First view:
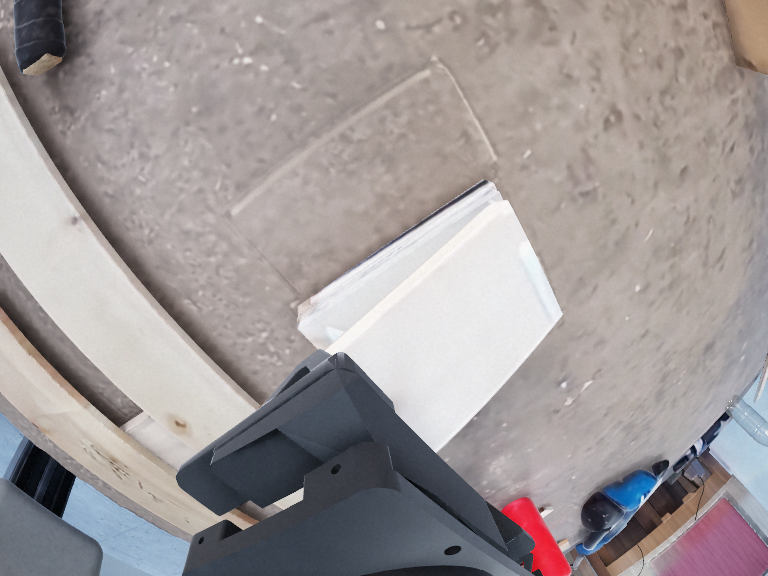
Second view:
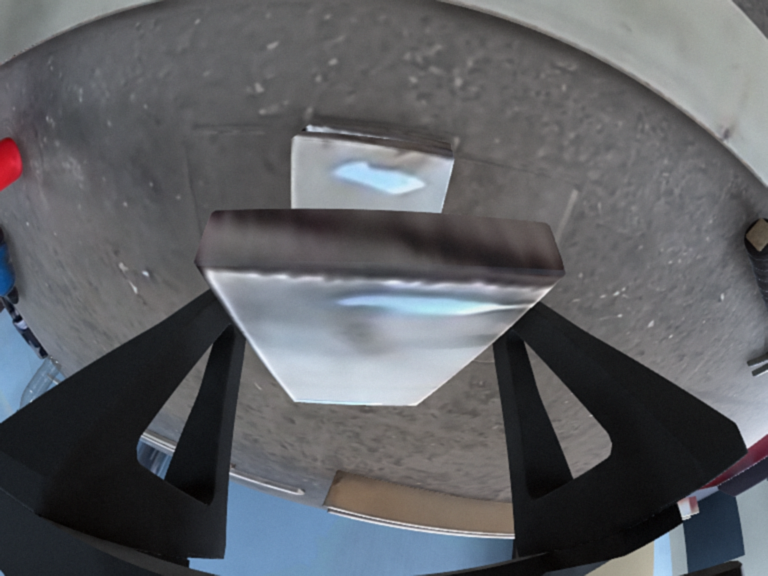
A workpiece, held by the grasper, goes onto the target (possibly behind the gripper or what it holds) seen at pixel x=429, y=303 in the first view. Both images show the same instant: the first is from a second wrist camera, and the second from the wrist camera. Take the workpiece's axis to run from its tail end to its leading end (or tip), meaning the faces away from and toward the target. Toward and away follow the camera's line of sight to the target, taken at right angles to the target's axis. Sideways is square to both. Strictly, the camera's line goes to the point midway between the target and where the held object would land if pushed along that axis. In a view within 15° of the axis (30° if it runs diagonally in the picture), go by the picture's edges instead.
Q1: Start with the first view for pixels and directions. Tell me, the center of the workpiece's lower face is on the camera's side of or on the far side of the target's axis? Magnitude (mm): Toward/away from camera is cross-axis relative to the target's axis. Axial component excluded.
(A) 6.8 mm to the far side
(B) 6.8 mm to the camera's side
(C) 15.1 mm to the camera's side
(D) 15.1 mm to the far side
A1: C

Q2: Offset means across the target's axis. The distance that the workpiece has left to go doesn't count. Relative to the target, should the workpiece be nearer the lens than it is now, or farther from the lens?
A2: Farther

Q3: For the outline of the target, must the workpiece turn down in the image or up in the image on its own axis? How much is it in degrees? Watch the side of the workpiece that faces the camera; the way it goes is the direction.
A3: Down, 1 deg

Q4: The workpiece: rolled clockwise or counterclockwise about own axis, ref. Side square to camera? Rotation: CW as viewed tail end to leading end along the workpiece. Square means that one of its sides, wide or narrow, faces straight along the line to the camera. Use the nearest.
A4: Clockwise

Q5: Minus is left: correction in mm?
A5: 17.1 mm

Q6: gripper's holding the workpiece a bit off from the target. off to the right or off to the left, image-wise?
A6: to the left

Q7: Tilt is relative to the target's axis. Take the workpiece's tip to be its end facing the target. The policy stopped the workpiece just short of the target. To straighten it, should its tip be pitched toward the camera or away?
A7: Its tip should be pitched toward the camera.

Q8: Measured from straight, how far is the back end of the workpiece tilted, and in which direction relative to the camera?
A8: 12°, toward the camera
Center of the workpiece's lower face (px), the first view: (427,355)
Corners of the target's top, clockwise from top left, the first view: (296,329), (501,189), (538,279), (365,398)
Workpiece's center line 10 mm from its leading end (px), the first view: (437,360)
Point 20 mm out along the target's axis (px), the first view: (440,318)
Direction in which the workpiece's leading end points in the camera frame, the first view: [-0.37, -0.08, 0.92]
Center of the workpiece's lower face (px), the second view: (363,339)
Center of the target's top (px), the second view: (354,273)
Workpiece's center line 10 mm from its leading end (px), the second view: (362,362)
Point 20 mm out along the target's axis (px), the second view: (346,297)
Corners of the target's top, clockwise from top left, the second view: (287,133), (455,159), (399,364), (297,341)
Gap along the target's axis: 59.1 mm
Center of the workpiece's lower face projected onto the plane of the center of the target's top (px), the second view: (384,255)
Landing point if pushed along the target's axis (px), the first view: (396,301)
